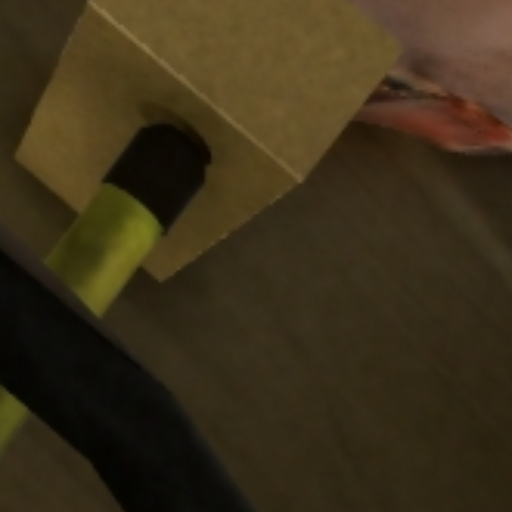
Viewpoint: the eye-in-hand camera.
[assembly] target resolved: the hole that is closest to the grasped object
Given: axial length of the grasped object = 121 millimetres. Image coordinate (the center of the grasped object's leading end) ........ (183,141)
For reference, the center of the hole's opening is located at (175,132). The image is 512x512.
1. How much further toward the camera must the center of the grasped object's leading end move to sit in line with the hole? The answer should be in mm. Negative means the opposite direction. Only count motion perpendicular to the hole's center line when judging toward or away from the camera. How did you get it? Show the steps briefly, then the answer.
Leading end at (183,141), hole at (175,132)
Gap along the axis ≈ 3.3 mm
Pushed straight in, it lands at (196,126)
Its miss has a component of 17.6 px toward the camera
Scale that way ≈ 2.39 px/mm
Offset = 17.6 / 2.39 = 7.4 mm
Answer: -7.4
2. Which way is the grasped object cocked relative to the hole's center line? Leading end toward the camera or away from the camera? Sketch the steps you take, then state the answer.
Leading end at (183,141)
20 mm back along its center line: (103,236)
If it were straight, that would be at (105,234)
The difference has a component of 3.5 px away from the camera
At about 1.86 px/mm, that's 3.5 / 1.86 = 1.9 mm
Its rear end leans asin(1.9 / 20) = 5° that way, so its leading end points toward the camera
Answer: toward
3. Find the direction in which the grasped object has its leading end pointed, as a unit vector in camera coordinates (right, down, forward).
[0.63, -0.73, 0.26]
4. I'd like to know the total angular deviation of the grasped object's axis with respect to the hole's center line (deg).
5
